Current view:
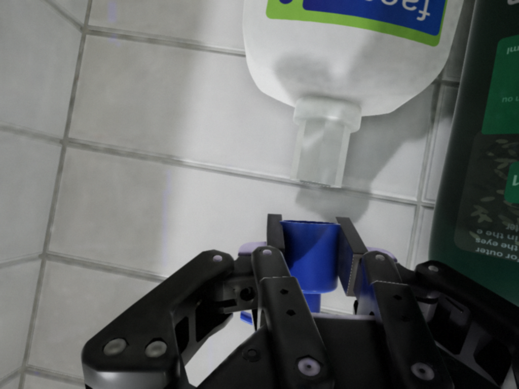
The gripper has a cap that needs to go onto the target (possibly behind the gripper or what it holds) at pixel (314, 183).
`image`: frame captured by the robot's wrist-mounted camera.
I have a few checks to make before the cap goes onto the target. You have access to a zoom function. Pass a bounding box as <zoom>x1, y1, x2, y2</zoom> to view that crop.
<zoom>200, 140, 380, 320</zoom>
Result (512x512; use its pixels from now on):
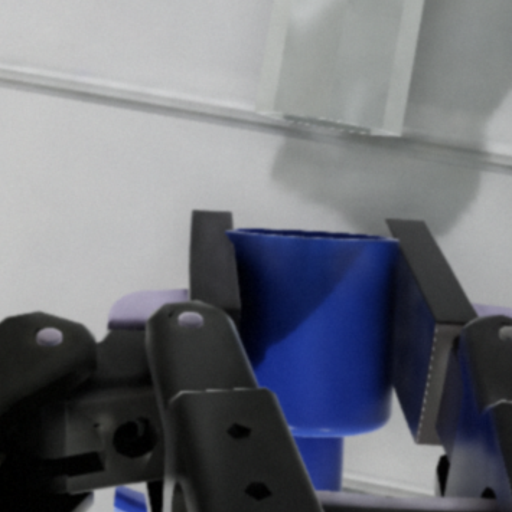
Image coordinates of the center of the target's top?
[326, 124]
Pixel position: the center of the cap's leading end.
[310, 233]
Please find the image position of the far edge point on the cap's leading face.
[311, 230]
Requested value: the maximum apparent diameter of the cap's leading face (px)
177 px
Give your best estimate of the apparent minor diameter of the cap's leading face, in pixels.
8 px
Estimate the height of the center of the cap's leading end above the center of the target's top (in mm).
19.1 mm
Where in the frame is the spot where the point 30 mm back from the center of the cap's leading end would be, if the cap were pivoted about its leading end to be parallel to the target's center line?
[280, 406]
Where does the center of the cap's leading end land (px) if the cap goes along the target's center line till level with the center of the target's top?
[329, 124]
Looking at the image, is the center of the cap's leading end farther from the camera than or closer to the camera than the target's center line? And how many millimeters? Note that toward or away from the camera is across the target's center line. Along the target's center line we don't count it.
Hard to tell from this view: somewhere between 11.0 mm closer and 5.0 mm farther. I'd look again from closer, or from another side.
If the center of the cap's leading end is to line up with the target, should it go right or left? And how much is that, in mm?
Left, 0.5 mm
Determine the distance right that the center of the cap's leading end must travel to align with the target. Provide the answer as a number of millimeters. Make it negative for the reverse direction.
-0.5
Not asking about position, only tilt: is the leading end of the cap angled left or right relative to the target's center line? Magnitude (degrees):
Left, 7°
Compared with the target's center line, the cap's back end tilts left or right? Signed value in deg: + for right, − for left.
7
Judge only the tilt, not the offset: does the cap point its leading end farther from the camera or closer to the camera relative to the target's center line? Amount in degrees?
0°
